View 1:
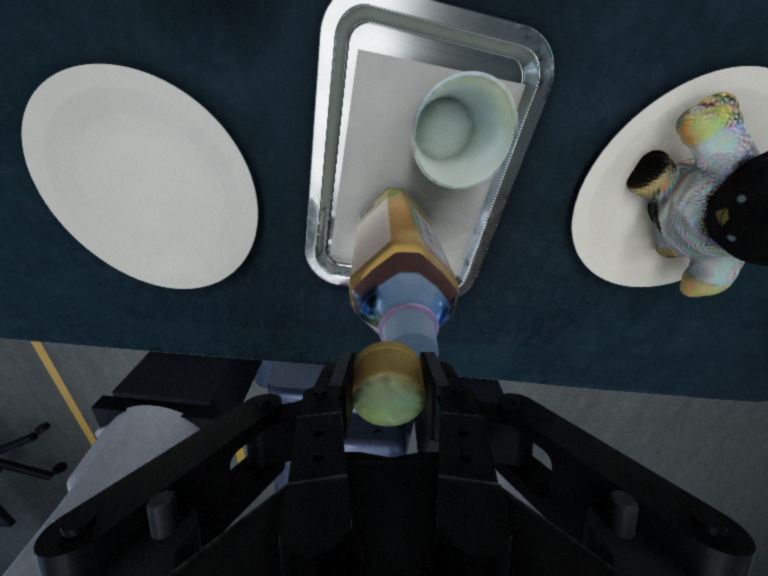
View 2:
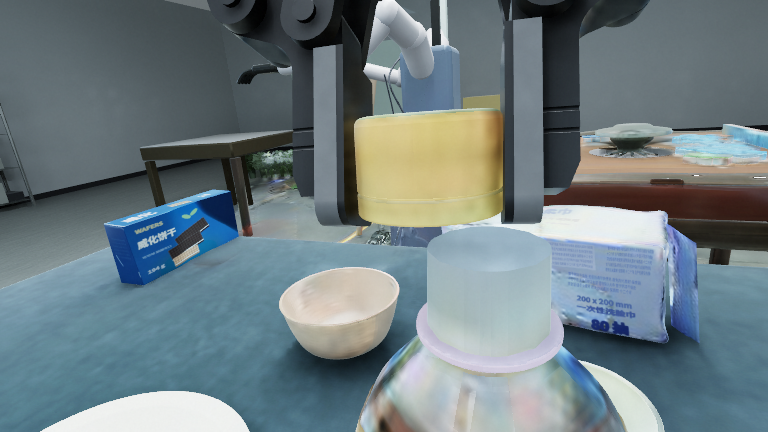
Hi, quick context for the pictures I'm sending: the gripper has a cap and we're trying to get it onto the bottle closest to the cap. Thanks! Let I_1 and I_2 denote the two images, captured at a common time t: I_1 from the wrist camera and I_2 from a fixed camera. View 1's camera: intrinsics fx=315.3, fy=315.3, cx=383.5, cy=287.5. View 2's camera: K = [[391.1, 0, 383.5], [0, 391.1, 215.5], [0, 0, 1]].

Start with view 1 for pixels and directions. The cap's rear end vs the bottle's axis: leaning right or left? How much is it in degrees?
0 degrees
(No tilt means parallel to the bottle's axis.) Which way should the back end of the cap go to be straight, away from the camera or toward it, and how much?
Away from the camera, 4 degrees.
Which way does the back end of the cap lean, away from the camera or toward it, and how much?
Toward the camera, 4 degrees.
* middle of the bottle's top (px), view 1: (411, 354)
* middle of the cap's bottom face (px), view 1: (387, 368)
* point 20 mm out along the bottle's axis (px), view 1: (415, 384)
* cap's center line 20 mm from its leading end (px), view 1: (388, 399)
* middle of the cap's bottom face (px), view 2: (429, 209)
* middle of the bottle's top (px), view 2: (487, 245)
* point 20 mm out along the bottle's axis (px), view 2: (486, 157)
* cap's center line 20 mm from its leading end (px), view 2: (426, 118)
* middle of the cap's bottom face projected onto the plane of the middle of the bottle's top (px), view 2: (431, 246)
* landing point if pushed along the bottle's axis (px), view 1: (387, 355)
